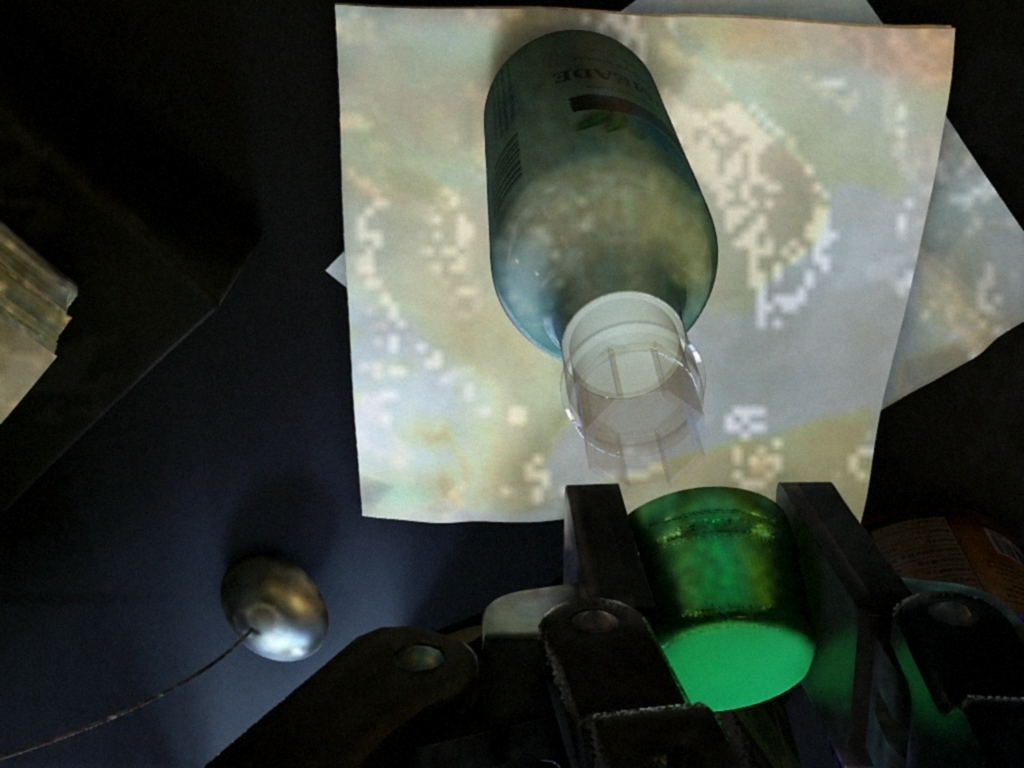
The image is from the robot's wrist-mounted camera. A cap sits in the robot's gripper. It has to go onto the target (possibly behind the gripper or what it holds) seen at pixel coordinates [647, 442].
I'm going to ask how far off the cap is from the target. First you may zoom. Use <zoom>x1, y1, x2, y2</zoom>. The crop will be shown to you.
<zoom>394, 138, 1024, 768</zoom>
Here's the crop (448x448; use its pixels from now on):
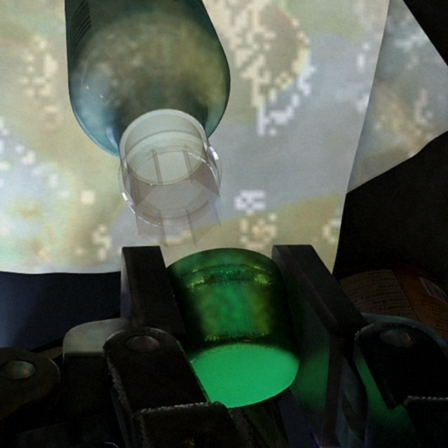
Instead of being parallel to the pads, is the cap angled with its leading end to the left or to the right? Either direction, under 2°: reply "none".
none
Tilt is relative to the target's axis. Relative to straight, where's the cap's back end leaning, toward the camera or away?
It's leaning away from the camera.
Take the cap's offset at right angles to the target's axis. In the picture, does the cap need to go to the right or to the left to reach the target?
It needs to go to the left.
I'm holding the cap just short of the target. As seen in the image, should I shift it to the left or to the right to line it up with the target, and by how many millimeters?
To the left, 4.0 mm
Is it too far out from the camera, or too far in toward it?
Too far in toward the camera, 6.7 mm.
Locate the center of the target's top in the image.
[180, 216]
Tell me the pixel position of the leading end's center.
[216, 286]
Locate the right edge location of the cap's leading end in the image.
[281, 274]
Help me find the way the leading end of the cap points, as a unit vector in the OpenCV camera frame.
[-0.06, -0.74, 0.67]
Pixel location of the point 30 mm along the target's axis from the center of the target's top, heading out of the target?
[199, 302]
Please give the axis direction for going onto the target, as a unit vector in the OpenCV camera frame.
[-0.03, -0.53, 0.85]
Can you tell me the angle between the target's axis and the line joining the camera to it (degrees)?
35.7
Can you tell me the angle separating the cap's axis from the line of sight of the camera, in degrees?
56.5
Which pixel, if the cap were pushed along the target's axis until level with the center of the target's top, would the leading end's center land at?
[191, 189]
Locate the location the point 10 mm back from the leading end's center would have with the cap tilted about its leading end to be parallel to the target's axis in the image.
[225, 321]
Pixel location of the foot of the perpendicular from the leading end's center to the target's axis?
[202, 316]
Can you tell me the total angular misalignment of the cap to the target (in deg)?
16.0
